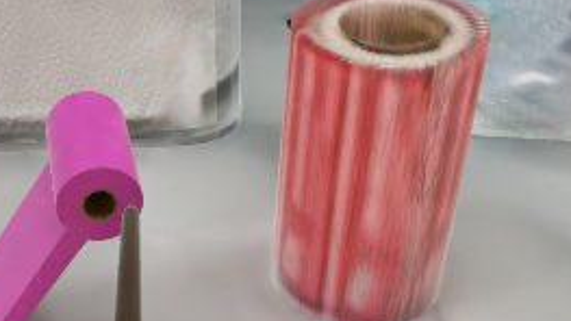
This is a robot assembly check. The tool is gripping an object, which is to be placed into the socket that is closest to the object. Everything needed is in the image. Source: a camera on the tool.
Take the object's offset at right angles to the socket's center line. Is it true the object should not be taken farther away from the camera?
No
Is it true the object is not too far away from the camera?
Yes
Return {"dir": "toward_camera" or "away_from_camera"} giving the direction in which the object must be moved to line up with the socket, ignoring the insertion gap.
{"dir": "away_from_camera"}
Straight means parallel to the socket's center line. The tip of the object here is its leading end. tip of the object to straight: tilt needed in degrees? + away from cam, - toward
-11°
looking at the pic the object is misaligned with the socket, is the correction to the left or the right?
to the left
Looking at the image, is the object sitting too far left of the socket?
No
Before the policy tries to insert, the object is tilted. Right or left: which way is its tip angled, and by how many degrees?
Right, 6 degrees
